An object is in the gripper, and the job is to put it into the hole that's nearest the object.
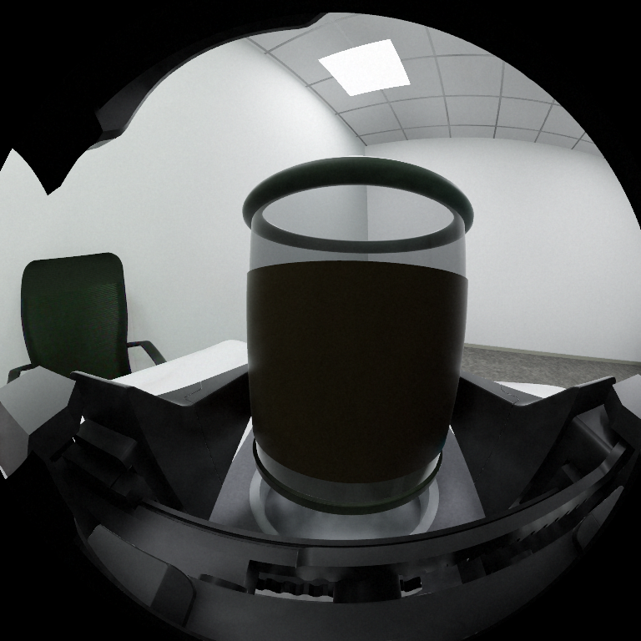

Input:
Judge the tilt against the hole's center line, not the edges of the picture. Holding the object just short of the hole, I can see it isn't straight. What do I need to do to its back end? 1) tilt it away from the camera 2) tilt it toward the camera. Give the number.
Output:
2
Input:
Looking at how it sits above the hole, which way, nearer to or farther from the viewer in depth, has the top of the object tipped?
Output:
Away from the viewer
